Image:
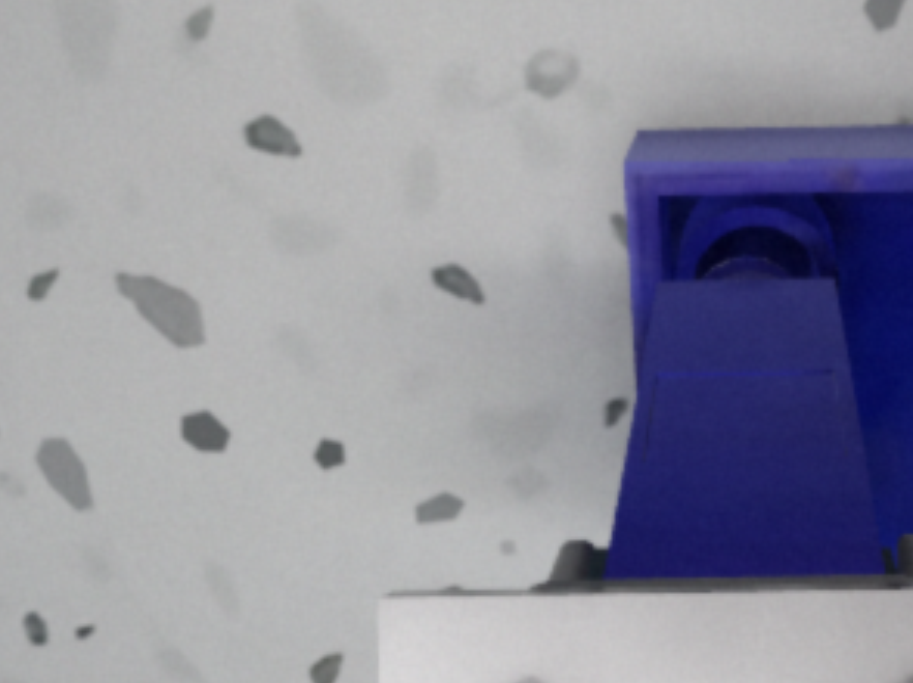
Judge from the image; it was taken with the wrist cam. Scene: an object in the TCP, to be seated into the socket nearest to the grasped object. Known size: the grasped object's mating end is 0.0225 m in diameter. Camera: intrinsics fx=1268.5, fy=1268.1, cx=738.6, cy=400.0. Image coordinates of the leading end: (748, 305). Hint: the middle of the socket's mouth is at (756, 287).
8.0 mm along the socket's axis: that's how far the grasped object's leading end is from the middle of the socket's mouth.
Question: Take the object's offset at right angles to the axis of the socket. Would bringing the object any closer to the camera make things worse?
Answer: No
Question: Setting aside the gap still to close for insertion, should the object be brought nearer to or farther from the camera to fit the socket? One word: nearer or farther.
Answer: nearer
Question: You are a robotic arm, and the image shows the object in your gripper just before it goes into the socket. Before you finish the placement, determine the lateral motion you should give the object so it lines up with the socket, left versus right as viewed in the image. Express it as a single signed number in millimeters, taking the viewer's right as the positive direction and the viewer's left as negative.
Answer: +1.6 mm
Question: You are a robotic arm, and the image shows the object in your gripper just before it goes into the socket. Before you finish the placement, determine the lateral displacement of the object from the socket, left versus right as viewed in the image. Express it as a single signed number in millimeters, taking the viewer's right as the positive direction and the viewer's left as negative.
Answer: -1.6 mm
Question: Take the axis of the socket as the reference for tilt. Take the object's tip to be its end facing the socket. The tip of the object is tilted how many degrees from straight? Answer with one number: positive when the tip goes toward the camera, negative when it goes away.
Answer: +3°
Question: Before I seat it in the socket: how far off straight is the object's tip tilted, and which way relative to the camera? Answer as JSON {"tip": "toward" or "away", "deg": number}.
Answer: {"tip": "toward", "deg": 3}
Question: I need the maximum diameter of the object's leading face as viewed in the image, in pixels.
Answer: 108 px
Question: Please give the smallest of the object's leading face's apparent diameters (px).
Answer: 100 px
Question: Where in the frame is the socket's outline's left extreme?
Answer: (692, 286)
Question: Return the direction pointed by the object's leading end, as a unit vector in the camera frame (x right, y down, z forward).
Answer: [0.01, -0.44, 0.90]
